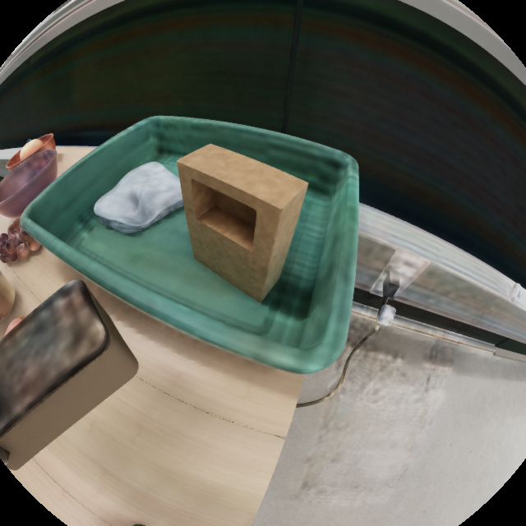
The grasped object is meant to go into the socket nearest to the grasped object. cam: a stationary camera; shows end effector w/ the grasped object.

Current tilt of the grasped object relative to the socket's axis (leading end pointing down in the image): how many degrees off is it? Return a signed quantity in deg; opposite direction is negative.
+9

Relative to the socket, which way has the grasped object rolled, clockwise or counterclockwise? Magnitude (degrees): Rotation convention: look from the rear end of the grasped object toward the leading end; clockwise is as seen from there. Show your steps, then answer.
Across its leading end, its midline runs from (95, 296) to (126, 351)
Matched to the socket, that would run from (92, 292) to (130, 354)
So it's rolled about 9° counterclockwise
Final answer: Counterclockwise, 9°
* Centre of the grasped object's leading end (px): (108, 321)
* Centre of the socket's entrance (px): (221, 215)
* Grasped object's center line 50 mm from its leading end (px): (43, 373)
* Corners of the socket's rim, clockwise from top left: (190, 178), (257, 210), (252, 252), (195, 218)
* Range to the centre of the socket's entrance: 14.7 cm
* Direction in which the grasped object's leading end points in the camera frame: [0.64, -0.52, 0.57]
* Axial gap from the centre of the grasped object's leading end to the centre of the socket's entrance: 92.2 mm
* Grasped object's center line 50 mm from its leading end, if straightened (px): (53, 385)
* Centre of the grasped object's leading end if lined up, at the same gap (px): (107, 320)
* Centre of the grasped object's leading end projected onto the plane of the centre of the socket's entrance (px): (221, 215)
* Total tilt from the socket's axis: 9°
